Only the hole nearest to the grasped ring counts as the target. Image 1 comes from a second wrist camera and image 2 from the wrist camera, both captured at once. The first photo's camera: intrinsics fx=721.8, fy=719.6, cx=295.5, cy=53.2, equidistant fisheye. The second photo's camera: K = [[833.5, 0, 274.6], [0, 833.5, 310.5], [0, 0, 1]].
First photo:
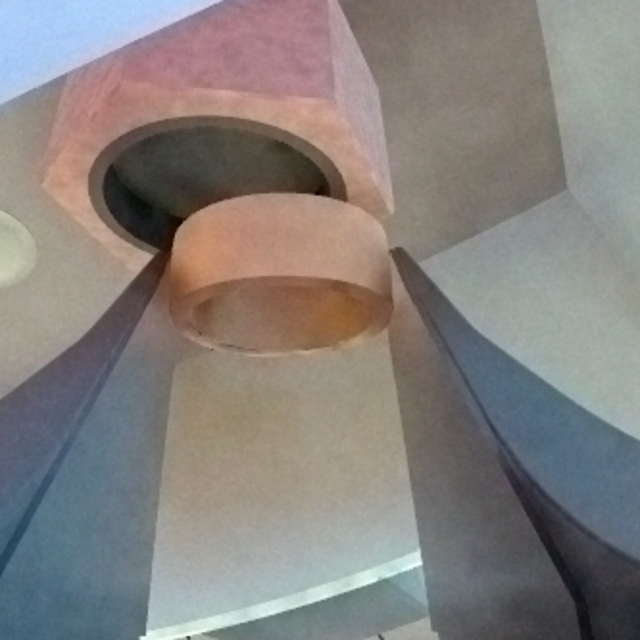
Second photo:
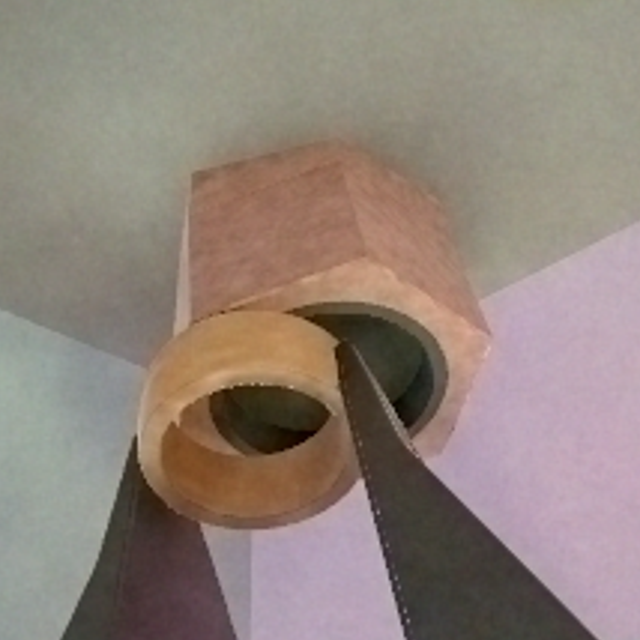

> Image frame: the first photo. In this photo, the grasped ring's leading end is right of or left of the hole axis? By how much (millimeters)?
right, 12.1 mm
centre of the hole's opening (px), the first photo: (216, 203)
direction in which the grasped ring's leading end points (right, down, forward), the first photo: [-0.02, -0.73, 0.68]
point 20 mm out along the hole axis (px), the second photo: (344, 474)
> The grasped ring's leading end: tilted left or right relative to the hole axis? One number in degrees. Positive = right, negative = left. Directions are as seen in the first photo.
-0.6
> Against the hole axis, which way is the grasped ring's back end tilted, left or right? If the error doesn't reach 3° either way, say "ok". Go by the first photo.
ok
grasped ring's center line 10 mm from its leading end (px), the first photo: (281, 293)
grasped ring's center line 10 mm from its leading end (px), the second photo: (253, 432)
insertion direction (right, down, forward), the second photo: [-0.09, -0.64, 0.76]
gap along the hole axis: 2.7 mm
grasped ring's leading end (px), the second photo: (252, 395)
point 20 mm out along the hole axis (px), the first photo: (210, 299)
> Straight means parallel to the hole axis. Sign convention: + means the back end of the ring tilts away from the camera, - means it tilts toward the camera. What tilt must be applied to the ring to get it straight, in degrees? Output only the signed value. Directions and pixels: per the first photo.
-4.8
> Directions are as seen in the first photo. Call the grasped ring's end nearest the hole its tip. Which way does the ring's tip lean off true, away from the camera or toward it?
Toward
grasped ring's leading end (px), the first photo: (280, 246)
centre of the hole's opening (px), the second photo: (328, 394)
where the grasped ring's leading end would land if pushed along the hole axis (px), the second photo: (251, 385)
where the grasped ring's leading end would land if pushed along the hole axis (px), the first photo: (280, 234)
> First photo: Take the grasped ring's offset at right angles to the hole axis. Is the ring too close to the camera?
No.
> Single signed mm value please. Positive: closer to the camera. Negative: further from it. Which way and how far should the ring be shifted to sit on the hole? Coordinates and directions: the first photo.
10.1
